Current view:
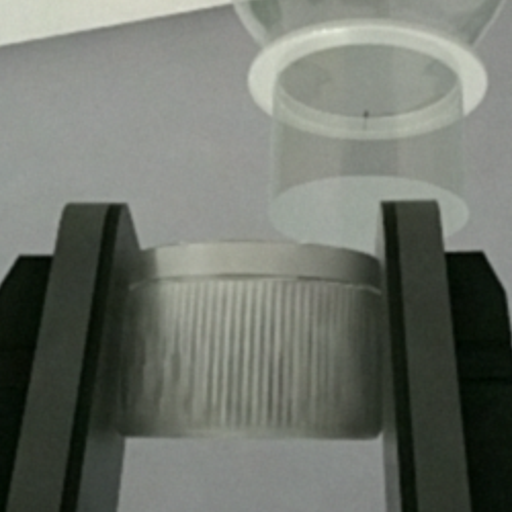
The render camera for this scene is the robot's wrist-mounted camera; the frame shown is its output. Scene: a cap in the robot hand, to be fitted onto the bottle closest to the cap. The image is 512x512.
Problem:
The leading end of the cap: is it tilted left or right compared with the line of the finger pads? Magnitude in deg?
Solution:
Right, 1°
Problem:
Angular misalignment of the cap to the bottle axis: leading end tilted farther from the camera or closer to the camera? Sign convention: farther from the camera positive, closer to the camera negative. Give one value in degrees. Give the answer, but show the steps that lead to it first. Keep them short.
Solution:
Leading end at (257, 261)
10 mm back along its center line: (253, 348)
If it were straight, that would be at (252, 345)
The difference has a component of 4.2 px farther from the camera
At about 2.39 px/mm, that's 4.2 / 2.39 = 1.8 mm
Its rear end leans asin(1.8 / 10) = 10° that way, so its leading end points closer to the camera
Final answer: -10
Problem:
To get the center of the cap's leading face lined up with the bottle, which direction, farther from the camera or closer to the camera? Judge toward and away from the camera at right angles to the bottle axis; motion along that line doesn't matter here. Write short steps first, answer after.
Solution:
Leading end at (257, 261), bottle at (368, 216)
Gap along the axis ≈ 6.3 mm
Pushed straight on, it lands at (259, 211)
Its miss has a component of 3.2 px closer to the camera
Scale that way ≈ 3.03 px/mm
Offset = 3.2 / 3.03 = 1.1 mm
Final answer: Farther
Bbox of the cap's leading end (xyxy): [132, 238, 380, 279]
